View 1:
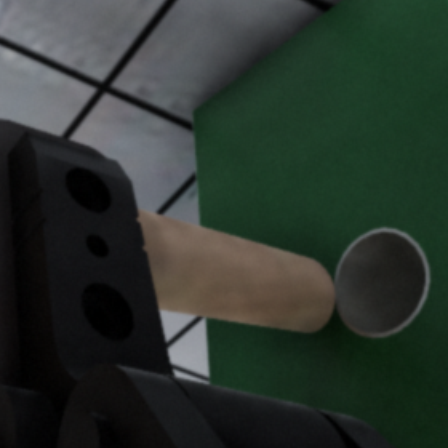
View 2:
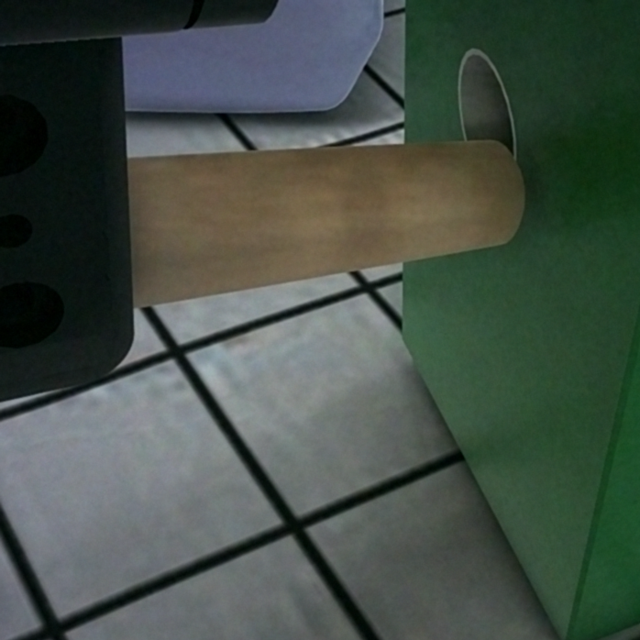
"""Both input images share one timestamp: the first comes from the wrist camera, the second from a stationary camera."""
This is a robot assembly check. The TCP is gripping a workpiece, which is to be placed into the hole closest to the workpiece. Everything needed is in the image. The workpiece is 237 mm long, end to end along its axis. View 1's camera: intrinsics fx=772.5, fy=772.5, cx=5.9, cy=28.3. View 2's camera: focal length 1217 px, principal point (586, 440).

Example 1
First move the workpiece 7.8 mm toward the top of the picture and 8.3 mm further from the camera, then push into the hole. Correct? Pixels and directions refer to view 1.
Not yet. That move goes the wrong way. Swing the workpiece's back end 12 deg toward the top of the picture and 5 deg further from the camera, pivoting on its leading end. Shift the workpiece 7.8 mm toward the top of the picture and 8.3 mm nearer to the camera. Then guide it straight in.
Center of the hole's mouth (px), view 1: (378, 280)
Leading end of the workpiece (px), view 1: (310, 295)
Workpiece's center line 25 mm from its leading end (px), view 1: (196, 269)
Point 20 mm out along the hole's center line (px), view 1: (290, 229)
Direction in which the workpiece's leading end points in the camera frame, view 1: [0.88, 0.30, 0.37]
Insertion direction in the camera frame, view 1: [0.82, 0.50, 0.28]
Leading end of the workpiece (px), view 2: (502, 192)
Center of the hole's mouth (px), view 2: (486, 125)
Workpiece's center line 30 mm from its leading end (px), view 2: (264, 220)
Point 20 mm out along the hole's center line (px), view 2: (331, 156)
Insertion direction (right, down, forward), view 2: [0.89, -0.28, 0.37]
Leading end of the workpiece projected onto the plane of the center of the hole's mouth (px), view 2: (523, 187)
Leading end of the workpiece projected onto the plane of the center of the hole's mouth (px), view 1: (322, 301)
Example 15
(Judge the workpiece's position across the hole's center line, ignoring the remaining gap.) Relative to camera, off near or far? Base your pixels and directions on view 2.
Near
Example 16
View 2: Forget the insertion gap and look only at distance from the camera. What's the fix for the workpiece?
Move it away from the camera.
